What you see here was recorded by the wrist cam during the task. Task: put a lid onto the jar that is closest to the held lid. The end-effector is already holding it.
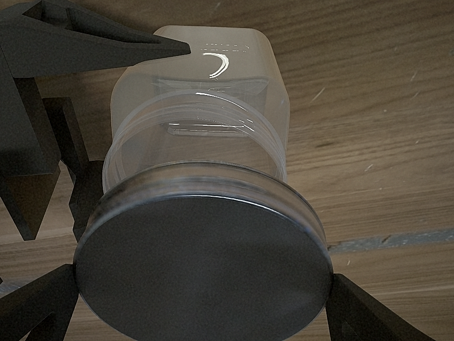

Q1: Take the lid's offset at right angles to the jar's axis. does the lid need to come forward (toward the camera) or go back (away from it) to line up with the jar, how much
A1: forward, 3.0 mm

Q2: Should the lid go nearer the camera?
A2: Yes

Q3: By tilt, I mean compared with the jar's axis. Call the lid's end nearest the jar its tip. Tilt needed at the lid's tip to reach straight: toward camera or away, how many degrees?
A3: Toward, 2°

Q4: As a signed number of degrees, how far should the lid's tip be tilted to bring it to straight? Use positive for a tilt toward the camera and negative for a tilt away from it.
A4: +2°
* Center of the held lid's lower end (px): (206,256)
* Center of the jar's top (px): (195,199)
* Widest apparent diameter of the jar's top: 186 px
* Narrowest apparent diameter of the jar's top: 140 px
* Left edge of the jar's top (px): (101,189)
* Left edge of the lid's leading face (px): (87,245)

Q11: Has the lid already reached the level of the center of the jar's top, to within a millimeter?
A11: No
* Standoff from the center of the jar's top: 27.5 mm
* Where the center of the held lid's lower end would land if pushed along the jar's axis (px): (210,205)
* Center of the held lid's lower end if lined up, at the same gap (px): (188,249)
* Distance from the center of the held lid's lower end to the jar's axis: 7.5 mm
